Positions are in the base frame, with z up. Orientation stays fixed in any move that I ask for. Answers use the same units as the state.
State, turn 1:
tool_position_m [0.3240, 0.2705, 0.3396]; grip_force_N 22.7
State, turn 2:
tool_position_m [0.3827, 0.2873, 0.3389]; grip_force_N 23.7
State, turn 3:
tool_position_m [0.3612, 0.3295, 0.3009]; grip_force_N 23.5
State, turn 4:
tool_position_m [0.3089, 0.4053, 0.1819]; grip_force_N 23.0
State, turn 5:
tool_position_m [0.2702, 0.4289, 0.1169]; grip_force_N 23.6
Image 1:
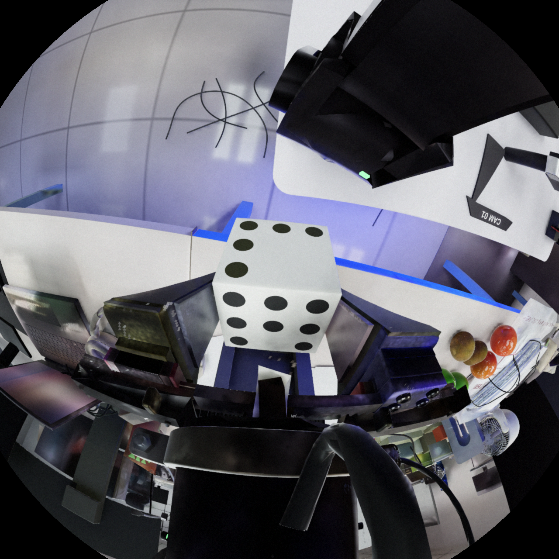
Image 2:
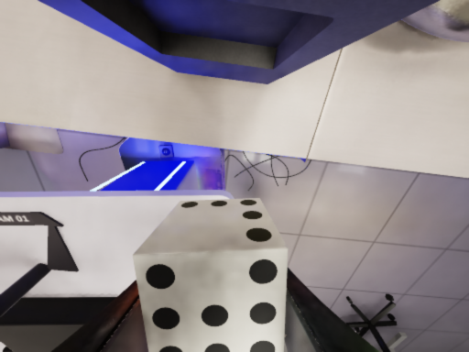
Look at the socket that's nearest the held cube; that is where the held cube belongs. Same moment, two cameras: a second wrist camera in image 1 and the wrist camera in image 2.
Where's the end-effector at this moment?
[0.2702, 0.4289, 0.1169]
